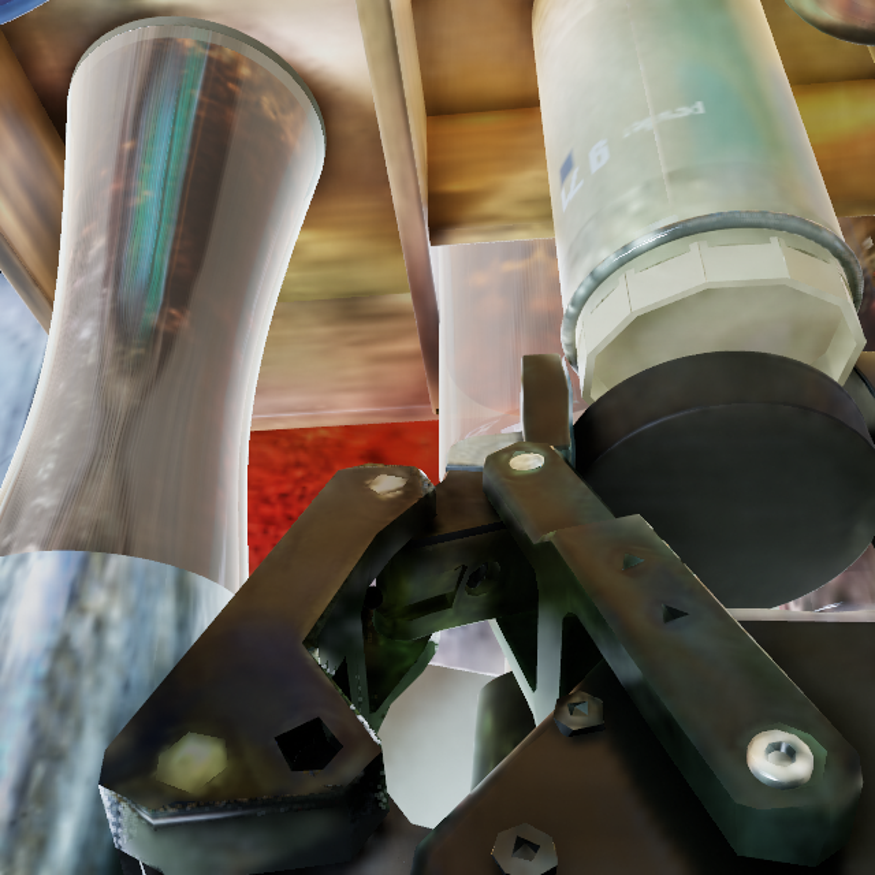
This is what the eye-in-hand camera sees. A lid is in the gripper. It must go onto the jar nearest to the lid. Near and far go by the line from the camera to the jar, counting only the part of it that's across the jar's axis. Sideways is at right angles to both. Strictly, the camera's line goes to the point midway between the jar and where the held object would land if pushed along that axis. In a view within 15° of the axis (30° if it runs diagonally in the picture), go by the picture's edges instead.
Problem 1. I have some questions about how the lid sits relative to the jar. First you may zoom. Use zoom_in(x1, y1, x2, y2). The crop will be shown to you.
zoom_in(425, 220, 875, 670)
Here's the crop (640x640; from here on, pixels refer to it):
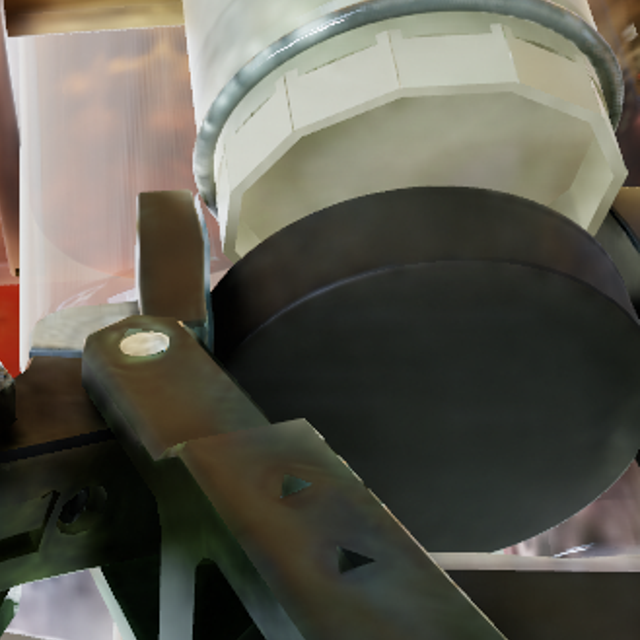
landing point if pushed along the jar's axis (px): (385, 279)
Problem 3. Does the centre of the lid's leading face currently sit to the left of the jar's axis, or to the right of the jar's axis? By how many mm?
left, 5.0 mm
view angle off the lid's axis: 45.8 deg
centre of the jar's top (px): (417, 214)
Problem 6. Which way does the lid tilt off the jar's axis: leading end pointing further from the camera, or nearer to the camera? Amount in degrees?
further, 15.1 deg
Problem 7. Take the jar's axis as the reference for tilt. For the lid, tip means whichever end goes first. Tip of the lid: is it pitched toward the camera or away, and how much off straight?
Away, 15.1°
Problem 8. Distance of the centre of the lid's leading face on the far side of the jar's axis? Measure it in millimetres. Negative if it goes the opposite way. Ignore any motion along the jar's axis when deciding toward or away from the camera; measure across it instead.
11.9
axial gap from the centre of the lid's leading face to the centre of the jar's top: 11.1 mm
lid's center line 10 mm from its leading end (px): (416, 420)
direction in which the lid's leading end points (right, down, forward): [0.04, -0.67, 0.74]
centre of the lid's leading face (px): (400, 357)
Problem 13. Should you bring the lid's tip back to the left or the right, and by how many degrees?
The right, 2.4°
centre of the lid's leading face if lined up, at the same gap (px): (435, 296)
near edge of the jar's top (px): (394, 89)
